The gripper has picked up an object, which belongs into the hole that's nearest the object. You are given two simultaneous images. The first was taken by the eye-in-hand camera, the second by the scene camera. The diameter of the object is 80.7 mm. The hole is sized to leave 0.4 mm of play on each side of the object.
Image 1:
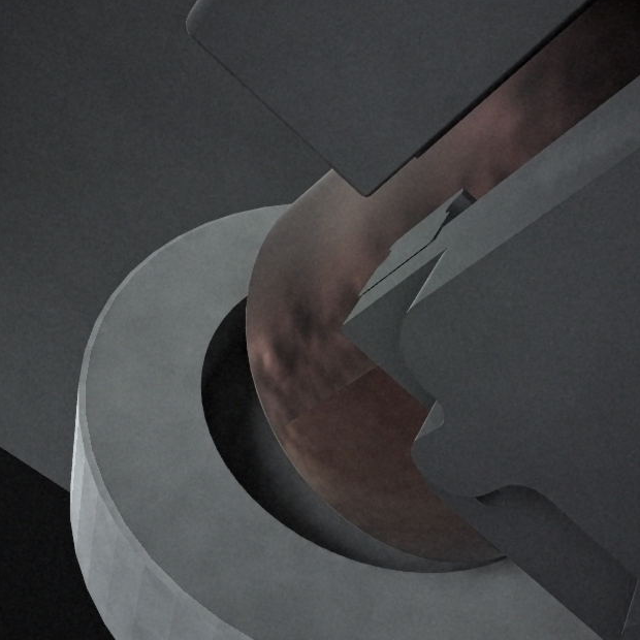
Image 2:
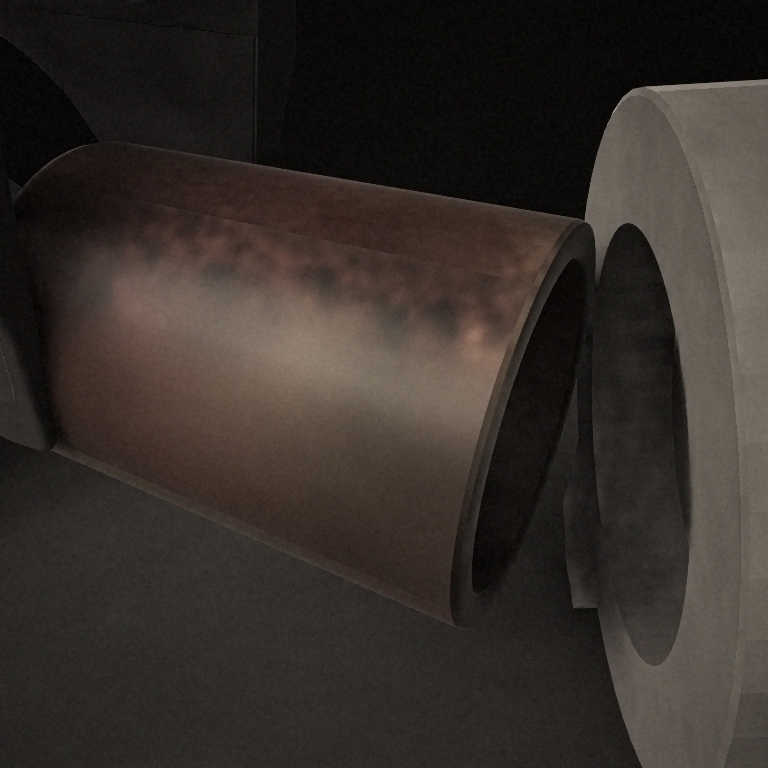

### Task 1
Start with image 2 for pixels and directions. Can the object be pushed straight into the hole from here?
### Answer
No. Tilt the object's back end 19.2° down in the image and 15.6° closer to the camera, pivoting on its leading end. Shift the object 0.32 cm down in the image and 0.19 cm closer to the camera. Then push it straight in.
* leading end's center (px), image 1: [431, 356]
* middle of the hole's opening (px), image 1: [396, 399]
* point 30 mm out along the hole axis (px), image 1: [438, 299]
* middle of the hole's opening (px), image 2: [630, 441]
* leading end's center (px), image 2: [535, 428]
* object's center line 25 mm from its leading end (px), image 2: [416, 393]
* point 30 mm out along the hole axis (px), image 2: [471, 447]
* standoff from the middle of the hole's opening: 1.75 cm
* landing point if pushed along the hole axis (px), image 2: [626, 424]
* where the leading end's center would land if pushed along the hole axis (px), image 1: [407, 412]
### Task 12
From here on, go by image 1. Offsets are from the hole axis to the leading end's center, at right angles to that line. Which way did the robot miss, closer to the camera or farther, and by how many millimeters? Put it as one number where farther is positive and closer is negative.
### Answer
-2.0 mm
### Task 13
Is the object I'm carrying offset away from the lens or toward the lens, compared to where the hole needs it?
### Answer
It's offset toward the lens.
